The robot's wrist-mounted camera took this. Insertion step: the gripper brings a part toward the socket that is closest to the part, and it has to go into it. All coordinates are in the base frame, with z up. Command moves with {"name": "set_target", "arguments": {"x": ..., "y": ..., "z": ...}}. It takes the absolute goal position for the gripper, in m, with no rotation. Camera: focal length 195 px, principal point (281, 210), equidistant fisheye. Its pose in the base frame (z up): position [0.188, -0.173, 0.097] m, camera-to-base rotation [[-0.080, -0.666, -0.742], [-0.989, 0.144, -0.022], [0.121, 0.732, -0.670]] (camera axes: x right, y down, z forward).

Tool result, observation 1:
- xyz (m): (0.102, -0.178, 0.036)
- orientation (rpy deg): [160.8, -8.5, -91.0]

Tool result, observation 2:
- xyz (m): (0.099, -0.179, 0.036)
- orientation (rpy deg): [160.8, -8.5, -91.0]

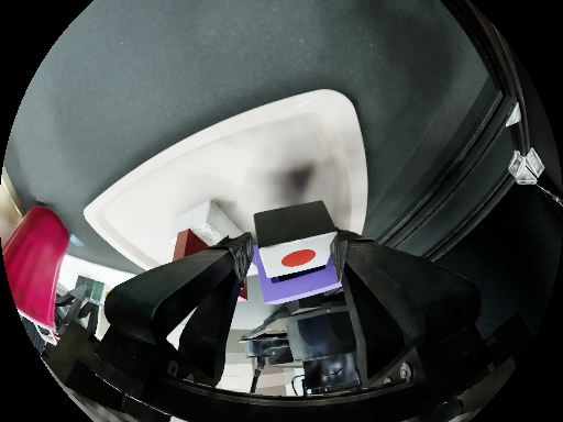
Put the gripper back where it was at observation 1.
{"name": "set_target", "arguments": {"x": 0.102, "y": -0.178, "z": 0.036}}
